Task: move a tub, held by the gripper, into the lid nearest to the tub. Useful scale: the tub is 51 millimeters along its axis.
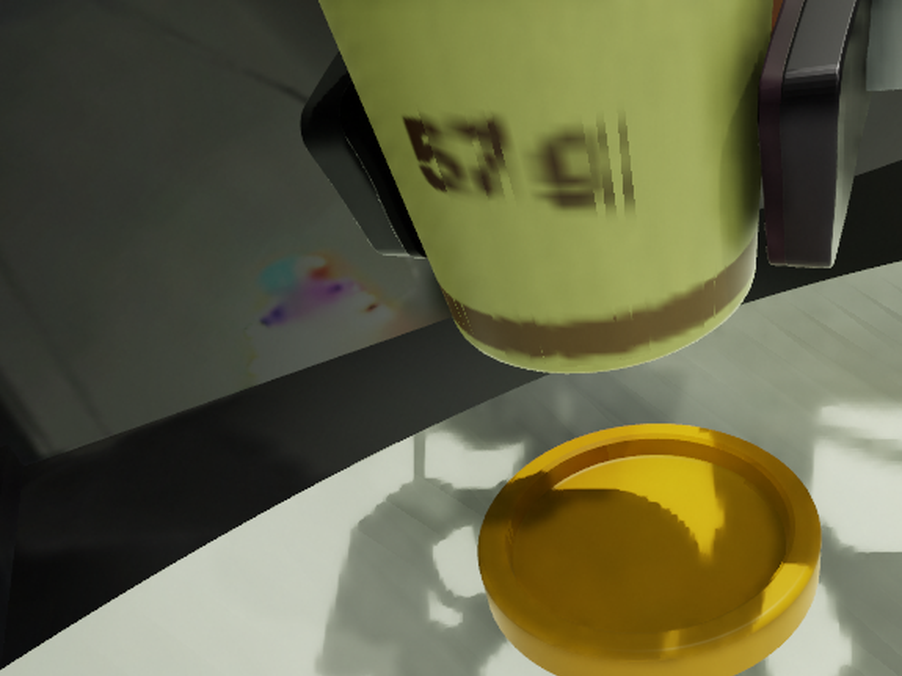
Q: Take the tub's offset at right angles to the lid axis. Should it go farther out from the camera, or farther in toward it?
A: Farther in toward the camera, 4.1 mm.

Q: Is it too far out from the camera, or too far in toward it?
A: Too far out from the camera, 4.1 mm.

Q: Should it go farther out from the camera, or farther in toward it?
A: Farther in toward the camera, 4.1 mm.

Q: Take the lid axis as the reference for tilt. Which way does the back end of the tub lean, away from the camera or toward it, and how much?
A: Toward the camera, 7 degrees.

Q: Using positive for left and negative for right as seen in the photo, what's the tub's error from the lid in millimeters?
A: +2.0 mm

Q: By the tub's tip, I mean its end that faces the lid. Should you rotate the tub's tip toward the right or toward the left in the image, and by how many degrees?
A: Toward the left, 2°

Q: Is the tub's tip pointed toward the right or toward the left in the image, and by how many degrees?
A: Toward the right, 2°

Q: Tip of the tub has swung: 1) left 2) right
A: 2
